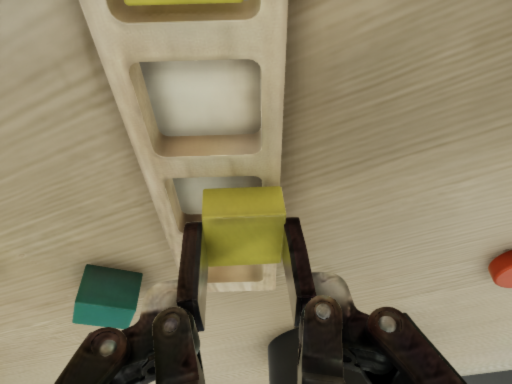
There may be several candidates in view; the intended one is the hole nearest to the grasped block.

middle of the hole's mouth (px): (217, 207)
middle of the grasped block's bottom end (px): (242, 212)
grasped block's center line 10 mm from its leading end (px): (243, 230)
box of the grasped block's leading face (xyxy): [202, 184, 281, 237]
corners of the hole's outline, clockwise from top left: (162, 178), (262, 175), (262, 231), (179, 234)
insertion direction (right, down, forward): [-0.02, -0.76, 0.64]
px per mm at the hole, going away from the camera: 1.4
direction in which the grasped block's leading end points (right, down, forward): [-0.08, -0.68, 0.73]
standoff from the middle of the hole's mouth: 2.8 mm
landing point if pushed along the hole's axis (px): (242, 207)
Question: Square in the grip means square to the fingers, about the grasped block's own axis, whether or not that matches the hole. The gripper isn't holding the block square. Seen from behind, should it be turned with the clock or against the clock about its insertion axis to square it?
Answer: It should be turned against the clock.
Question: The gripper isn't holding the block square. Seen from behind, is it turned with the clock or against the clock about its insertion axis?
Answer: It's turned with the clock.
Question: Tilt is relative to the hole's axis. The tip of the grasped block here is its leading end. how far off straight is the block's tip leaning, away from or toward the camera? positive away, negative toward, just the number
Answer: +7°
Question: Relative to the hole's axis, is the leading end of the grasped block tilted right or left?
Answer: left
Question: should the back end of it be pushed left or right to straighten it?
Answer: left
